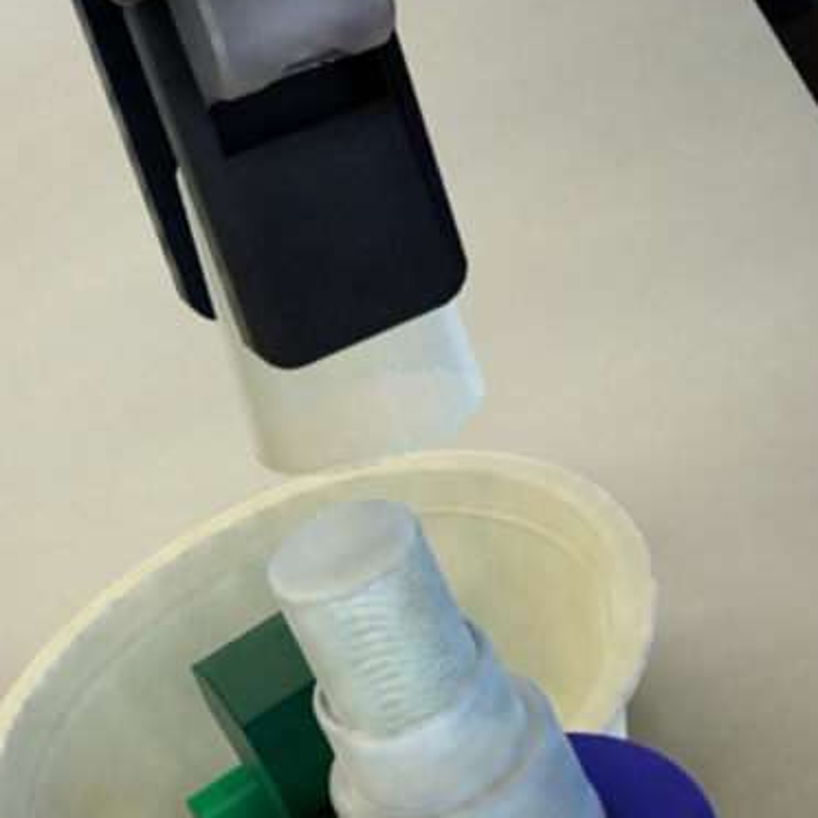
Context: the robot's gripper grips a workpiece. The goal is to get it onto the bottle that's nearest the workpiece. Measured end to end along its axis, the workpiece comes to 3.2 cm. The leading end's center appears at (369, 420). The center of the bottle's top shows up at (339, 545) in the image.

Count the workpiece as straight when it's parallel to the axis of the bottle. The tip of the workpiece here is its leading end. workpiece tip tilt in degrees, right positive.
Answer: -7
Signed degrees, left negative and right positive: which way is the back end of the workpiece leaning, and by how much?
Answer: +7°
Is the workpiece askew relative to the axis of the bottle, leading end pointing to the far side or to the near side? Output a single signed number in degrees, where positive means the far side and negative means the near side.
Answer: -7
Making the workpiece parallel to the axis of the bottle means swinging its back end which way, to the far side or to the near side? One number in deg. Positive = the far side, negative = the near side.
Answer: -7
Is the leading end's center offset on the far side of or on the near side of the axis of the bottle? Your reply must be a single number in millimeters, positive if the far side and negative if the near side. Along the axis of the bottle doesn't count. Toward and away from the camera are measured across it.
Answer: 1
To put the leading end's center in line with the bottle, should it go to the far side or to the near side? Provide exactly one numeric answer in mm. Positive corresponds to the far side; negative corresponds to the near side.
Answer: -1
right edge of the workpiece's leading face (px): (481, 382)
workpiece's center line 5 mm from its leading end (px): (355, 377)
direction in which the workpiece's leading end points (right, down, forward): [0.31, 0.88, 0.35]
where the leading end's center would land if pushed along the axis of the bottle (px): (410, 507)
